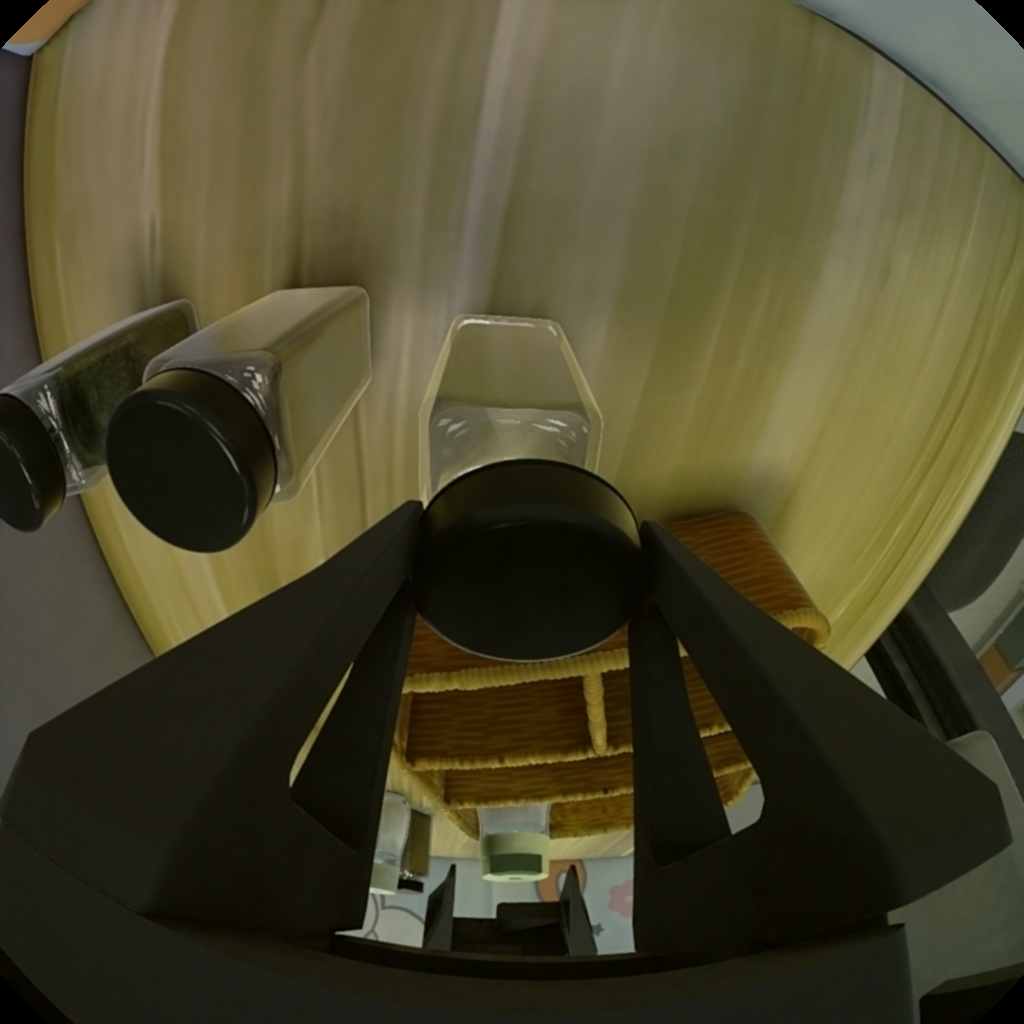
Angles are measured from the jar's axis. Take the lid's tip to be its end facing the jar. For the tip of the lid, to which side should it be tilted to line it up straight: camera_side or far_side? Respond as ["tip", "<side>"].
["tip", "far_side"]

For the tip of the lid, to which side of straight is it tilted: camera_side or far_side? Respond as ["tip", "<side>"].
["tip", "camera_side"]

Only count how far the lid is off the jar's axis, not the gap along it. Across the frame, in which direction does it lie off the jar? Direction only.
right

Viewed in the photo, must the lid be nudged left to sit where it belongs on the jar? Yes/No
Yes
